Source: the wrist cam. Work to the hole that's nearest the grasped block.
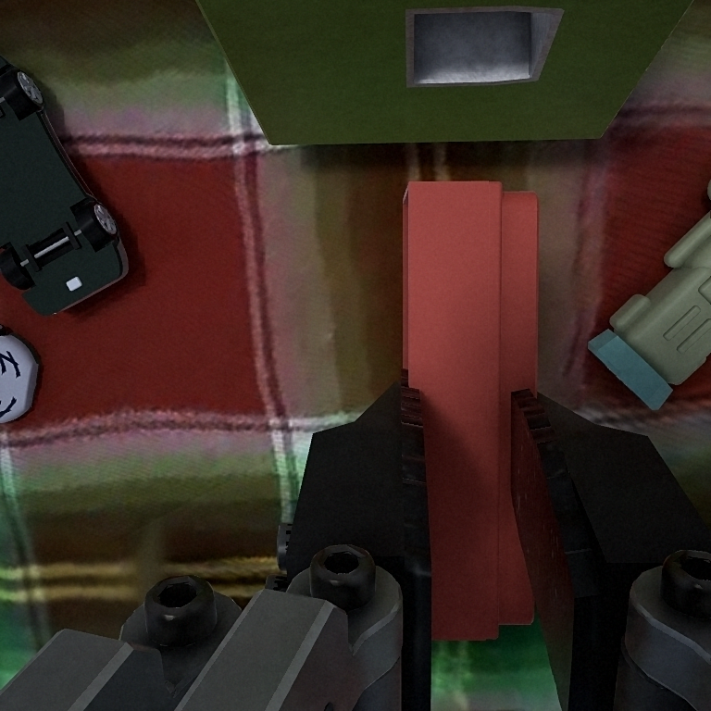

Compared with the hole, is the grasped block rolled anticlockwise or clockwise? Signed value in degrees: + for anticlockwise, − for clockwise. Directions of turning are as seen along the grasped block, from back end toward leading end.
-2.7

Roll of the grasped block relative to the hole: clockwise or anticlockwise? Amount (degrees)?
Clockwise, 2.7°

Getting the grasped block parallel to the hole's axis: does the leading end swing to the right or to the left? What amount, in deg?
Left, 0.9°

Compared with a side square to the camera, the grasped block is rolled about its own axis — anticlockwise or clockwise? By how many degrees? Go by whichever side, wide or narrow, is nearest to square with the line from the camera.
Clockwise, 6.6°

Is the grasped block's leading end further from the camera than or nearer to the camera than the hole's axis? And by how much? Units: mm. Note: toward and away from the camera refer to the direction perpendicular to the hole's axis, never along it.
Nearer, 1.6 mm

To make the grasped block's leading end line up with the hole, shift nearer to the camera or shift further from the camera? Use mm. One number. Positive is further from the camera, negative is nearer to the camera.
1.6

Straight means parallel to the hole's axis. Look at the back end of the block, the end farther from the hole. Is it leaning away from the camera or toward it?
Away

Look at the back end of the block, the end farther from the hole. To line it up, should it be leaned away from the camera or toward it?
Toward it

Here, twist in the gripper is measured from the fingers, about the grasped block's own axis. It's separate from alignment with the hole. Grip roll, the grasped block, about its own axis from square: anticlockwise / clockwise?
Clockwise
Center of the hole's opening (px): x=477, y=50
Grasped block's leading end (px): x=465, y=191
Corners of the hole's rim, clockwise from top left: x=414, y=14, x=555, y=9, x=530, y=80, x=413, y=83
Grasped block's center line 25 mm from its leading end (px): x=464, y=352
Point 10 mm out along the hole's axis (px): x=478, y=111
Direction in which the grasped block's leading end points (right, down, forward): [0.00, -1.00, -0.08]

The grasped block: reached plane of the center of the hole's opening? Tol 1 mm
No
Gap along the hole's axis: 23.2 mm
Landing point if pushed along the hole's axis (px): x=464, y=46
